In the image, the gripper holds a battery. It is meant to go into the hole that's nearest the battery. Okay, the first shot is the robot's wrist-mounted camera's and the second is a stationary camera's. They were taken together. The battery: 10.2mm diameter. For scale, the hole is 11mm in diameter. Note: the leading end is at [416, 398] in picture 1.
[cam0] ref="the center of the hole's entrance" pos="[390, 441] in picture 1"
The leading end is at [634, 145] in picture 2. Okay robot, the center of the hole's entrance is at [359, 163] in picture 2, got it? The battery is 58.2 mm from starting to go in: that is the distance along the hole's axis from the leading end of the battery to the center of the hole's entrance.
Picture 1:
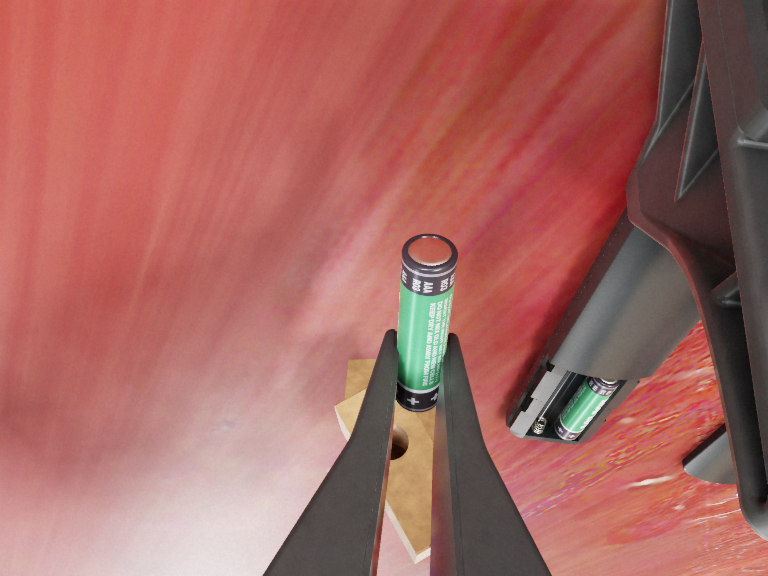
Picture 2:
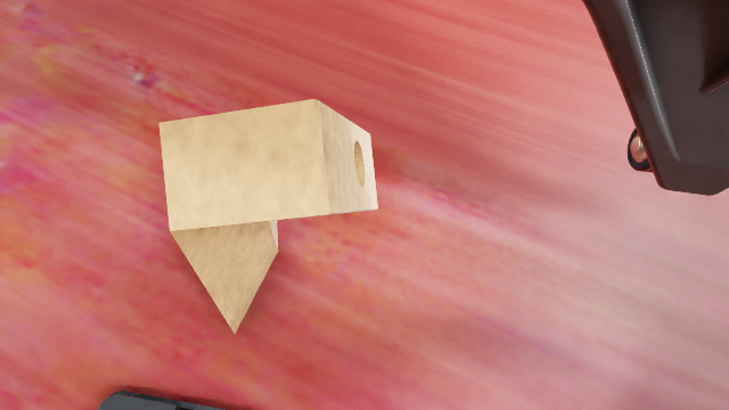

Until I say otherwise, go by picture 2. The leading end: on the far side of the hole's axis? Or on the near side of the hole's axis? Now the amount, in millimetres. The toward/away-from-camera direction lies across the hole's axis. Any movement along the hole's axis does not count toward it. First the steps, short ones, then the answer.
Picture 2: leading end at [634, 145], hole at [359, 163]
Picture 1: leading end at [416, 398], hole at [390, 441]
Let g be the gap along the axis, d the offset away from picture 2's camera, and s the offset downward in picture 2
s ≈ 3.3 mm
In picture 2 it looks 55.7 mm out along the axis: 0.98 g + 0.2 d = 55.7
In picture 1 it looks 9.2 mm out along the axis: 0.23 g + 0.83 d + 0.51 s = 9.2
Solving: g = 58.3 mm, d = -7.1 mm
Final answer: Near side, 7.1 mm

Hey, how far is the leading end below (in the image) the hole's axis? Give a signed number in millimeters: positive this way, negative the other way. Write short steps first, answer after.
Leading end at [634, 145], hole at [359, 163]
Gap along the axis ≈ 58.2 mm
Pushed straight in, it lands at [355, 178]
Its miss has a component of 14.1 px toward the bottom of the picture
Scale that way ≈ 4.34 px/mm
Offset = 14.1 / 4.34 = 3.2 mm
Final answer: 3.2

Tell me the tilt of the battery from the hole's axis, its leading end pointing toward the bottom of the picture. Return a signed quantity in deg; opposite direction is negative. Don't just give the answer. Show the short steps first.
Leading end at [634, 145]
10 mm back along its center line: [681, 150]
If it were straight, that would be at [688, 138]
The difference has a component of 11.2 px toward the bottom of the picture
At about 4.98 px/mm, that's 11.2 / 4.98 = 2.2 mm
Its tail end leans asin(2.2 / 10) = 13° that way, so its leading end points toward the top of the picture
Final answer: -13

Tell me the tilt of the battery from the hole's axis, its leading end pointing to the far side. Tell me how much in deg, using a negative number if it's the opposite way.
-15
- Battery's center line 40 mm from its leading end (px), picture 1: [428, 267]
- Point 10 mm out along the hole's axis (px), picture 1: [390, 433]
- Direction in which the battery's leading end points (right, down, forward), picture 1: [-0.02, 0.71, 0.70]
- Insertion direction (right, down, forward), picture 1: [0.02, 0.43, 0.90]
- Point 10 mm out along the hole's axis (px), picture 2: [401, 158]
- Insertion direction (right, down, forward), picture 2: [-0.97, 0.11, 0.20]
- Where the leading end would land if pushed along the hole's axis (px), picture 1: [412, 454]
